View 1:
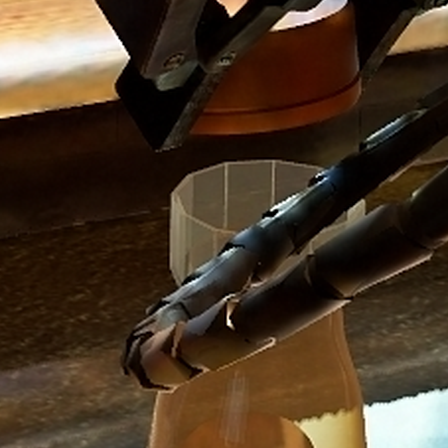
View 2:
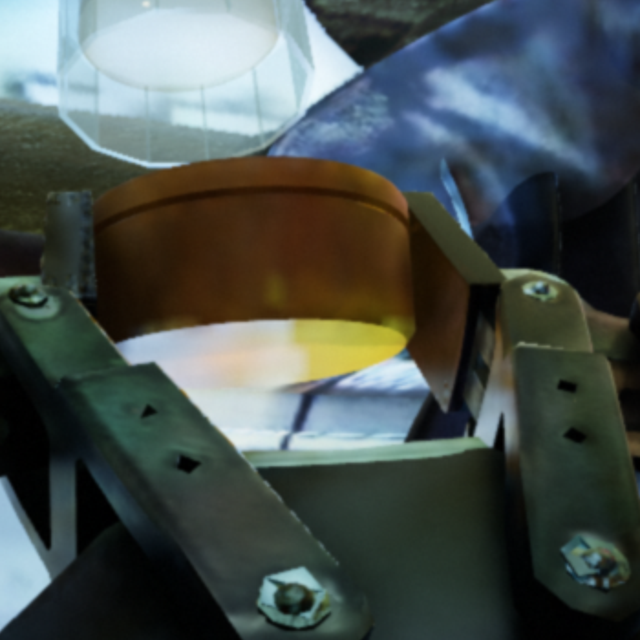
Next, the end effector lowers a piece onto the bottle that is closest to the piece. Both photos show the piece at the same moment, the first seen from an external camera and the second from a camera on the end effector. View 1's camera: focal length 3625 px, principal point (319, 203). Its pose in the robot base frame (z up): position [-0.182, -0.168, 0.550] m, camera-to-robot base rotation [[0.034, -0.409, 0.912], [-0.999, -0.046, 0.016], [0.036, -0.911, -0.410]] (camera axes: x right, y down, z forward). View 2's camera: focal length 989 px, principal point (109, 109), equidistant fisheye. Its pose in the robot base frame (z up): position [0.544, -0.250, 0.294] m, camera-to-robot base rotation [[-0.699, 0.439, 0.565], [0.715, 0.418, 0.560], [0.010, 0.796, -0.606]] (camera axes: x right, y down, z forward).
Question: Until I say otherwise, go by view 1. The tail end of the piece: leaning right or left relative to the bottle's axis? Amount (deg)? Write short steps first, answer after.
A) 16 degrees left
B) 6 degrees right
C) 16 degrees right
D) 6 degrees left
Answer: Leading end at (252, 104)
10 mm back along its center line: (248, 64)
If it were straight, that would be at (253, 66)
The difference has a component of 4.4 px left
At about 4.14 px/mm, that's 4.4 / 4.14 = 1.1 mm
Its tail end leans asin(1.1 / 10) = 6° that way, so its leading end points right
=> D
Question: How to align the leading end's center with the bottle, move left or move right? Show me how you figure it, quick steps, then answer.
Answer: Leading end at (252, 104), bottle at (268, 198)
Gap along the axis ≈ 27.9 mm
Pushed straight on, it lands at (249, 209)
Its miss has a component of 19.1 px left
Scale that way ≈ 4.06 px/mm
Offset = 19.1 / 4.06 = 4.7 mm
=> Right
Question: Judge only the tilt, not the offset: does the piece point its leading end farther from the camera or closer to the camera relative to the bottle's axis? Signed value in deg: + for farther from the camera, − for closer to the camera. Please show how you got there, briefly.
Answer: If it were straight, the piece would be seen about 67° from end-on
It's seen about 75° from end-on
Its tail end leans 75 - 67 = 8° farther from the camera, so its leading end points closer to the camera
=> -8
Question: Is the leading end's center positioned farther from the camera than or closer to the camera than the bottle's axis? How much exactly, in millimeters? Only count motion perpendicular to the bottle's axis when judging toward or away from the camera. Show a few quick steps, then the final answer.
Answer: View 1: leading end at (252, 104), bottle at (268, 198)
View 2: leading end at (244, 220), bottle at (185, 95)
Let g be the gap along the axis, d the offset away from view 1's camera, and s the offset to the right in view 1
s ≈ -4.7 mm
In view 1 it looks 22.6 mm out along the axis: 0.91 g + 0.41 d = 22.6
In view 2 it looks 8.3 mm across the axis (right is positive): -0.75 d - 0.67 s = 8.3
Solving: g = 27.9 mm, d = -6.9 mm
=> 6.9 mm closer
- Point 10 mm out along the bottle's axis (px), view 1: (269, 161)
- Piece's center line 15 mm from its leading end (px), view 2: (249, 306)
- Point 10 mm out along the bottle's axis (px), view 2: (188, 140)
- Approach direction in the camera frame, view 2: [-0.01, -0.80, 0.61]
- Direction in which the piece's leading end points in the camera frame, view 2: [0.00, -0.89, 0.46]
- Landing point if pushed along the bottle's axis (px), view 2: (230, 88)
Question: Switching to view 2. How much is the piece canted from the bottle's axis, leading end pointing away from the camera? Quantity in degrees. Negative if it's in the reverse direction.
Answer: -10
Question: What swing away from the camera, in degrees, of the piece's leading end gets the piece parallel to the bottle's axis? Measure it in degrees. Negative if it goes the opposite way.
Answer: 10
